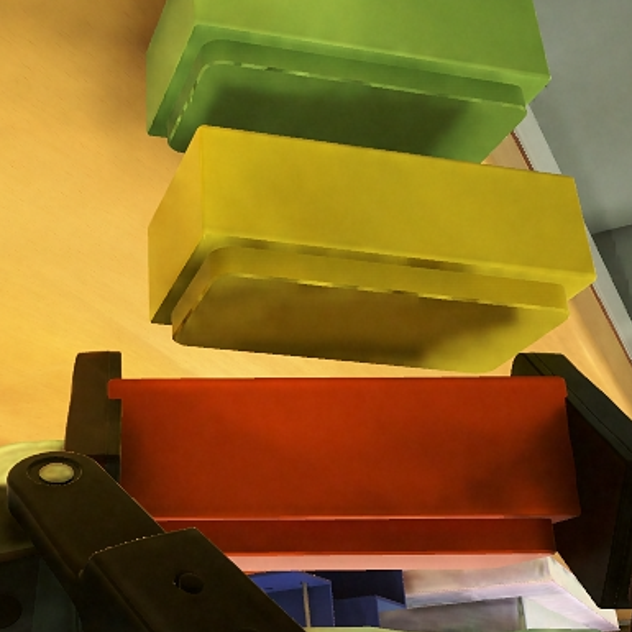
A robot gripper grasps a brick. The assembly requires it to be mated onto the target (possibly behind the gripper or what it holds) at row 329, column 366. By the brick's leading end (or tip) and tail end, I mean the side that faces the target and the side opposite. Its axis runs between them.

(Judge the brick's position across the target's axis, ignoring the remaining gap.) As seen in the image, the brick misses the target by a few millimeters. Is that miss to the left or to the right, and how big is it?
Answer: To the left, 9 mm
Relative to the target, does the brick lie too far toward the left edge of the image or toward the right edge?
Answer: It lies too far toward the left edge.
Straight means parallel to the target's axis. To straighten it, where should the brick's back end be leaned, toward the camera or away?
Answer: It should be leaned toward the camera.
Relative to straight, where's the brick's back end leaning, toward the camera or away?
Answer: It's leaning away from the camera.
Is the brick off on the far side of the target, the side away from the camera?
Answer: No
